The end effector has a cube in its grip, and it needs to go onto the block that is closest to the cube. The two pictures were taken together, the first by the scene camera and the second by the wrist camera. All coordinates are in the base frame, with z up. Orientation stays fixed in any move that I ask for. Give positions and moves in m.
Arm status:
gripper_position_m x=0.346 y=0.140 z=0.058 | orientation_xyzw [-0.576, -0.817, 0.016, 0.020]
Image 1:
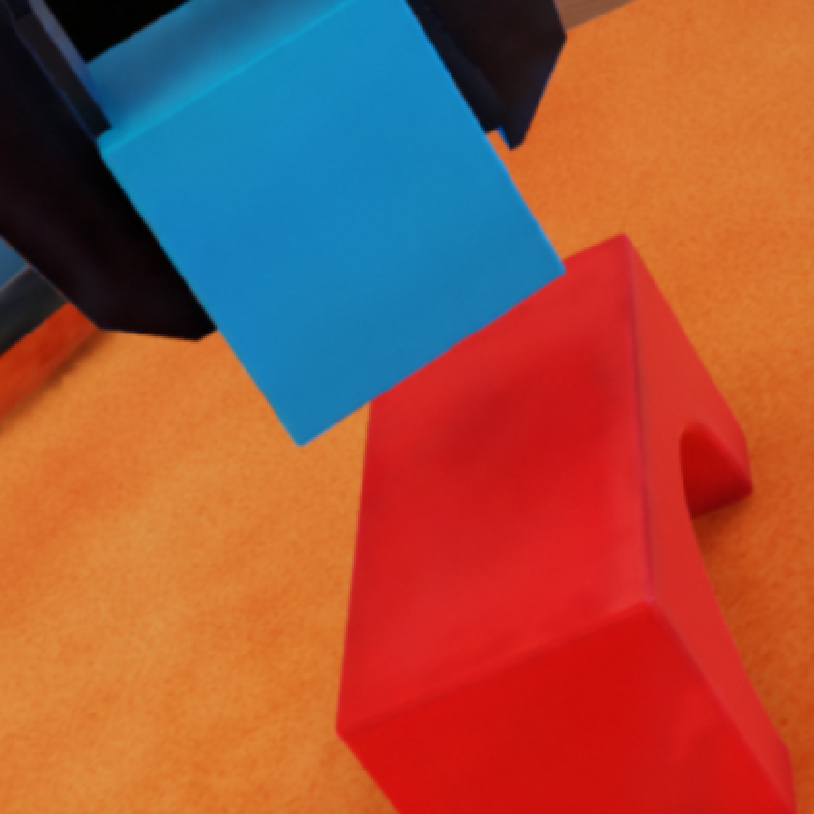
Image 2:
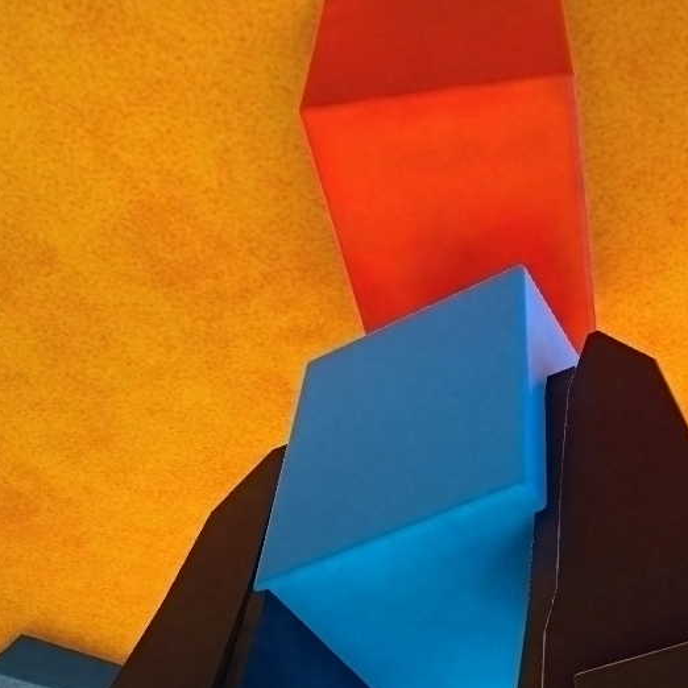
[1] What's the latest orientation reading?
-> [-0.576, -0.817, 0.016, 0.020]
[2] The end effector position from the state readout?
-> x=0.346 y=0.140 z=0.058
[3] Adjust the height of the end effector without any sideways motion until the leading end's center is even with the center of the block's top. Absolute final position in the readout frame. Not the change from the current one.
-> x=0.346 y=0.140 z=0.040
